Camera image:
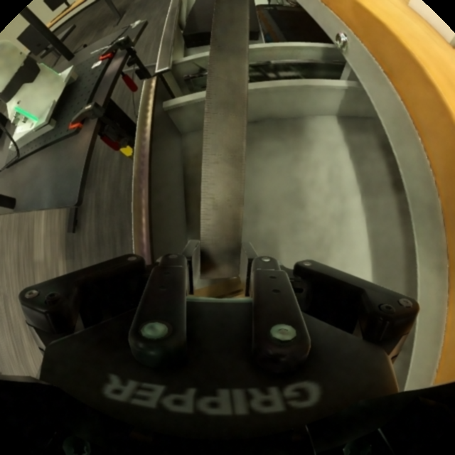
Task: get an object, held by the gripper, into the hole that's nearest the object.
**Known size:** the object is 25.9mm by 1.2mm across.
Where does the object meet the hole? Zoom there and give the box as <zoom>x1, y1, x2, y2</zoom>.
<zoom>100, 90, 350, 340</zoom>
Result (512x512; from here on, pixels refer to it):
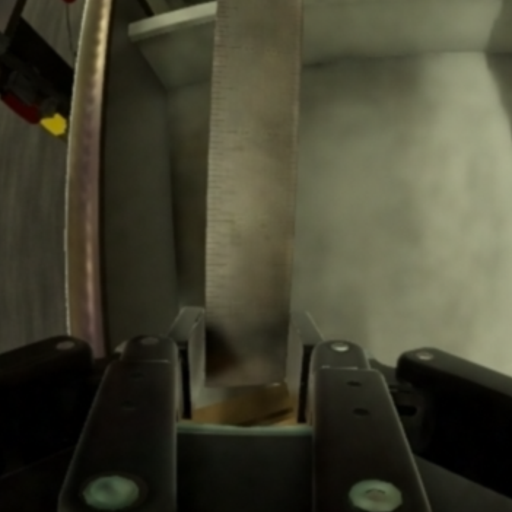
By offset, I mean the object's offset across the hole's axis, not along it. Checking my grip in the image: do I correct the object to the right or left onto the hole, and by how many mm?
Right, 5.8 mm
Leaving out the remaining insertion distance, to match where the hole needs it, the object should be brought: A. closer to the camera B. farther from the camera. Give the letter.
A
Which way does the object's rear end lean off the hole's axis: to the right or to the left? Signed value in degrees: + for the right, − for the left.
15
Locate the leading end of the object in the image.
[245, 385]
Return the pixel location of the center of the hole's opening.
[272, 415]
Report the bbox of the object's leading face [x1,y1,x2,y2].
[204, 381, 284, 388]
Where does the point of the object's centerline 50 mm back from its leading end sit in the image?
[251, 227]
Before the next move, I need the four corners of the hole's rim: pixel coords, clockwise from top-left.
[228, 426], [313, 399], [316, 404], [230, 431]
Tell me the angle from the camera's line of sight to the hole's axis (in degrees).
60 degrees
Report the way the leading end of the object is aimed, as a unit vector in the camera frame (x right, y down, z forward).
[-0.04, 0.97, 0.22]
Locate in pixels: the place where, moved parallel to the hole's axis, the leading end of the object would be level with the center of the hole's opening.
[251, 408]
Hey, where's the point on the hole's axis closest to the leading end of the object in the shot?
[266, 391]
